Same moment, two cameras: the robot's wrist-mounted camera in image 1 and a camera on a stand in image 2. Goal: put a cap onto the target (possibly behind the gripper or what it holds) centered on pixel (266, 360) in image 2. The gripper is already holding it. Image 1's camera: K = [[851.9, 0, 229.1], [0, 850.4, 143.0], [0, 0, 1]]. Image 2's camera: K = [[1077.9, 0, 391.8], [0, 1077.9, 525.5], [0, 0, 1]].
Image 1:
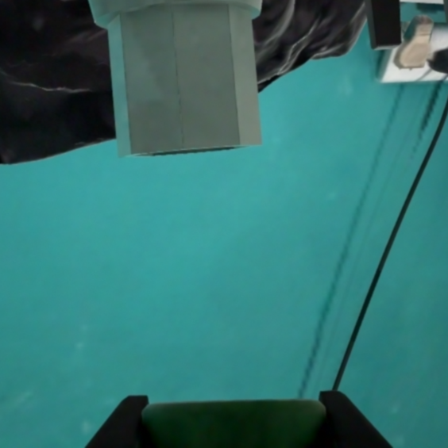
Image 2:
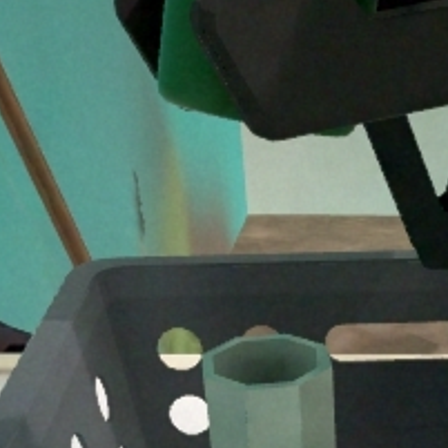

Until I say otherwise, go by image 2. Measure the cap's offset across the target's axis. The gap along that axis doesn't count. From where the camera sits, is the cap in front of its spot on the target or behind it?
in front
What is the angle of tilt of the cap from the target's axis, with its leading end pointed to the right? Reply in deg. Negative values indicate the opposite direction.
-12.5
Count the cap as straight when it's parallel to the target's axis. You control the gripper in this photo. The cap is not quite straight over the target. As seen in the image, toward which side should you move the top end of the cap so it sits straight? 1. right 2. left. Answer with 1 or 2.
2
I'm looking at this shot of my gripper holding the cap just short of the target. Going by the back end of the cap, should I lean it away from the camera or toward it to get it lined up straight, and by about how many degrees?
Toward the camera, 9.2°
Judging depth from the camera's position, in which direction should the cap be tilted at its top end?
Toward the camera's position
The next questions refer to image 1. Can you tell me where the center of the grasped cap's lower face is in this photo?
(233, 400)
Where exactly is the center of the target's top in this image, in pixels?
(190, 151)
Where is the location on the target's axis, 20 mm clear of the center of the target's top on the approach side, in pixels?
(203, 311)
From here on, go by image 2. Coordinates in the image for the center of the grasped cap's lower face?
(256, 119)
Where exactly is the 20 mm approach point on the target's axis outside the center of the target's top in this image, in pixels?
(254, 210)
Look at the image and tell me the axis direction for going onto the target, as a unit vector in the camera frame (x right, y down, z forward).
[0.01, 0.84, 0.55]
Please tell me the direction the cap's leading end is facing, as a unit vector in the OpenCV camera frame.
[-0.19, 0.91, 0.38]
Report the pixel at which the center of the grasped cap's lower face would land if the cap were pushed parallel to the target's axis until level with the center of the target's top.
(274, 368)
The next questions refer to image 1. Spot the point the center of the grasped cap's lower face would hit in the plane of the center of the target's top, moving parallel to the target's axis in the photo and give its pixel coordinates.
(212, 149)
